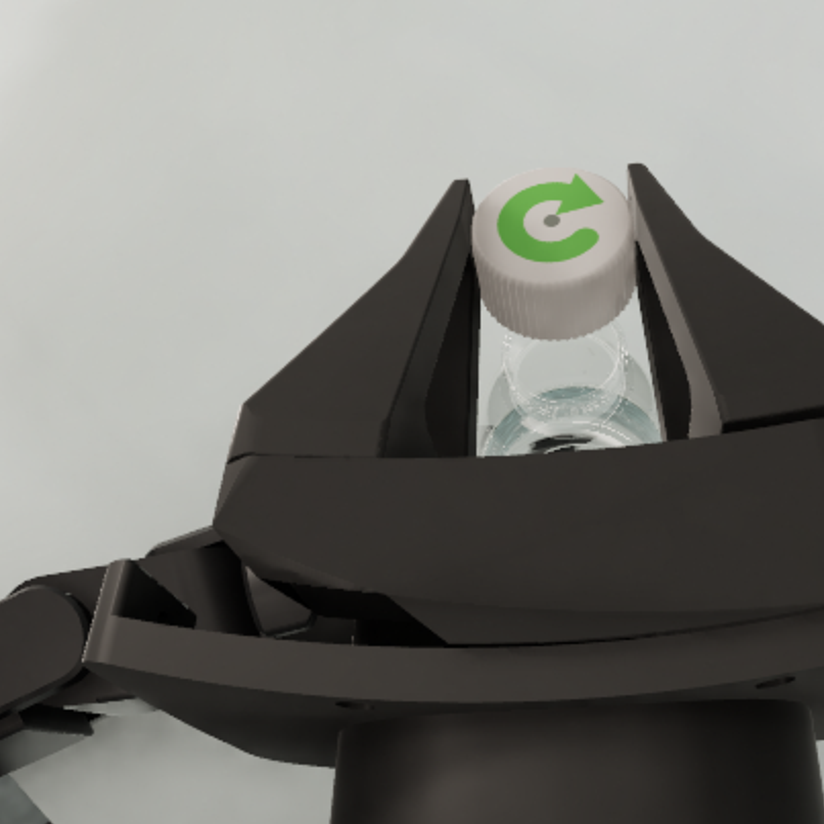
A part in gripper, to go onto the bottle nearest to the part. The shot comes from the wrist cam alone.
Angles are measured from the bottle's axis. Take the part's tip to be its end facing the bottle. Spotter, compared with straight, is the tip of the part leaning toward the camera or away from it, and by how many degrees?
Toward the camera, 9.9°

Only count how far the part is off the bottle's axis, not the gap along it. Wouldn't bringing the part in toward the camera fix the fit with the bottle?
Yes

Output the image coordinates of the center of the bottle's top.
(563, 349)

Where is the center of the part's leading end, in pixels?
(557, 276)

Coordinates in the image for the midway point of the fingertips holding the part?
(550, 195)

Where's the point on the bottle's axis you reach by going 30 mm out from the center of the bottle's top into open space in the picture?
(557, 289)

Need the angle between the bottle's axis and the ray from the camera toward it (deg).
23.9

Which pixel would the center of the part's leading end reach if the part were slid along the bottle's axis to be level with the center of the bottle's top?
(563, 339)

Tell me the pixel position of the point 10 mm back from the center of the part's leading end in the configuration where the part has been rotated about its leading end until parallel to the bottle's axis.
(554, 252)

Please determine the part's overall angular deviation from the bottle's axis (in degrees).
9.9
